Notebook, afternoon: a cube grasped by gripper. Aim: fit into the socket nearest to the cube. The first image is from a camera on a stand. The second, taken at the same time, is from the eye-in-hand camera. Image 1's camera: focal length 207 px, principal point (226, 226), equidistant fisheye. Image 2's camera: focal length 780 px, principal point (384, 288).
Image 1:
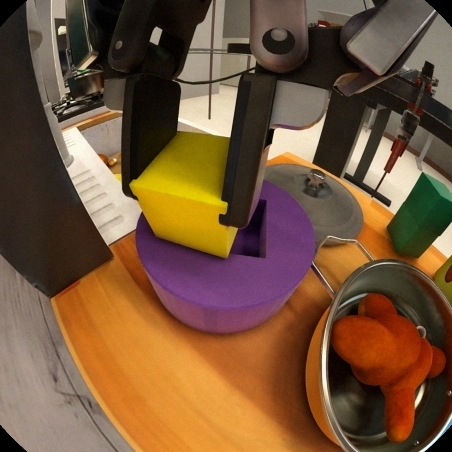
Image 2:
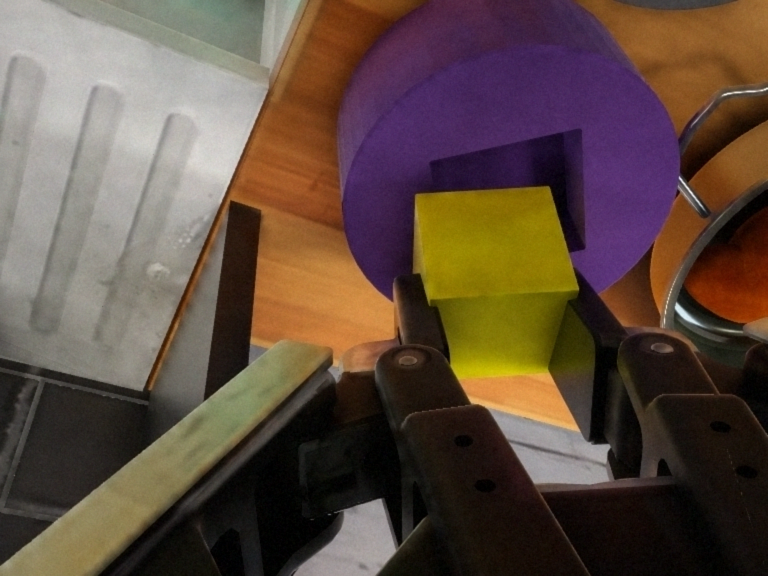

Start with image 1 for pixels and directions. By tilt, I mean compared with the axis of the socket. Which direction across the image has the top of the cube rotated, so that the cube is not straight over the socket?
Left
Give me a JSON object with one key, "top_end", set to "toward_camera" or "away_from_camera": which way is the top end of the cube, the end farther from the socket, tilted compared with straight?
{"top_end": "toward_camera"}
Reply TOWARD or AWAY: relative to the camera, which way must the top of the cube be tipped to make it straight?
AWAY
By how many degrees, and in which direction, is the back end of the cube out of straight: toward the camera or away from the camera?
10°, toward the camera
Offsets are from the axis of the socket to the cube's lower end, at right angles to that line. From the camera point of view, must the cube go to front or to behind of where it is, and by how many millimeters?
To behind, 1.9 mm
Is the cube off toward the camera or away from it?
toward
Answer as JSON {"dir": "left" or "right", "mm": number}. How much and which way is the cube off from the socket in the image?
{"dir": "left", "mm": 9.4}
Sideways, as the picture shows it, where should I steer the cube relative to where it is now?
Further right
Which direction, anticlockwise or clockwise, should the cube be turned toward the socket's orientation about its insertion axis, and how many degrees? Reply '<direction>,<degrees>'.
anticlockwise,10
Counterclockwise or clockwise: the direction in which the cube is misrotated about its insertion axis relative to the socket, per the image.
clockwise
